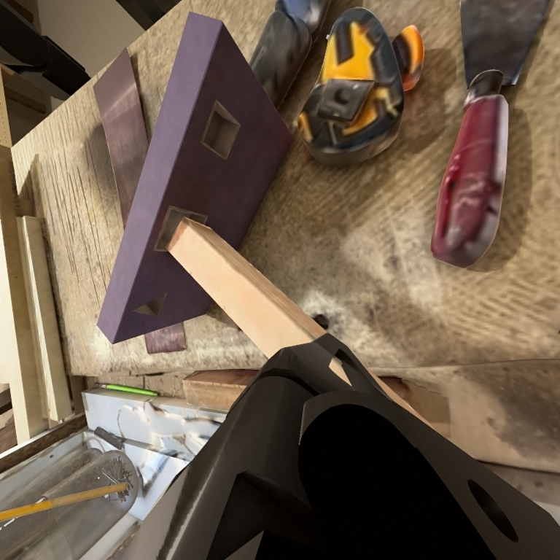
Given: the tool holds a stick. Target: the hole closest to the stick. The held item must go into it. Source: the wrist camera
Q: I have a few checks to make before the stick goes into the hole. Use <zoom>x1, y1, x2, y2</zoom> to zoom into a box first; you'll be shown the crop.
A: <zoom>130, 170, 290, 330</zoom>
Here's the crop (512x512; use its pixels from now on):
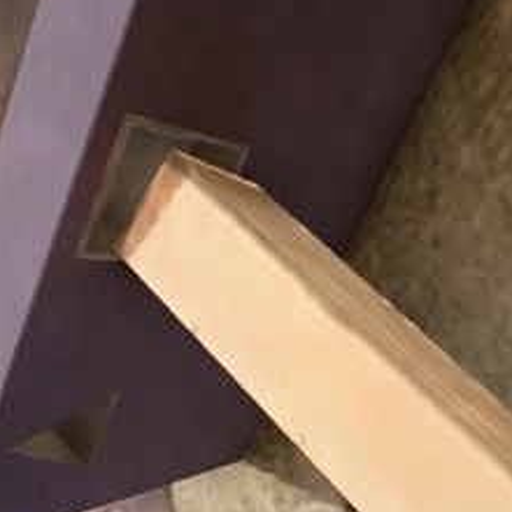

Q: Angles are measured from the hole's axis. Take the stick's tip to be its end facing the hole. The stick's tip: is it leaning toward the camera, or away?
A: away

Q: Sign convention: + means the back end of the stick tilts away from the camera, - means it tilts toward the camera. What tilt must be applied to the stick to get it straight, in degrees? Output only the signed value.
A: +2

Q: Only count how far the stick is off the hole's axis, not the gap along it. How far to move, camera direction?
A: 3 mm toward the camera.

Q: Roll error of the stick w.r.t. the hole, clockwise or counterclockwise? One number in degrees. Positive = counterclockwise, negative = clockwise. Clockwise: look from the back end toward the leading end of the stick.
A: -8

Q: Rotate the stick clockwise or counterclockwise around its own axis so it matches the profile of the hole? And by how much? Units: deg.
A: 8° counterclockwise

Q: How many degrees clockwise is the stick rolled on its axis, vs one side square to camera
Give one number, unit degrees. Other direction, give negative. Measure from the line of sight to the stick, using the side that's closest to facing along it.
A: -21

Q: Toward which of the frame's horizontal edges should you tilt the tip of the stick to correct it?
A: Toward the bottom edge

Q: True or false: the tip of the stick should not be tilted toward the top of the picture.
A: True

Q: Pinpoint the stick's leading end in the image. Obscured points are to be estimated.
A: [189, 214]

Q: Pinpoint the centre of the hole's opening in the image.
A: [168, 199]

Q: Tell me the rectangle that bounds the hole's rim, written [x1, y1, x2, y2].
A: [83, 121, 243, 259]

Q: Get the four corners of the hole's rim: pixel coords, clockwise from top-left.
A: [130, 121], [243, 151], [198, 259], [83, 252]

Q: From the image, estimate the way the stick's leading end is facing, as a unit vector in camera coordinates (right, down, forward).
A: [-0.71, -0.62, 0.32]

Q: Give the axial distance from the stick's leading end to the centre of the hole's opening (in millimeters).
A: 5

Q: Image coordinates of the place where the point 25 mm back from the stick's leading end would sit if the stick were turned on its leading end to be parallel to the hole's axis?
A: [260, 270]

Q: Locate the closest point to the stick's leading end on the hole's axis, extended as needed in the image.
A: [181, 209]
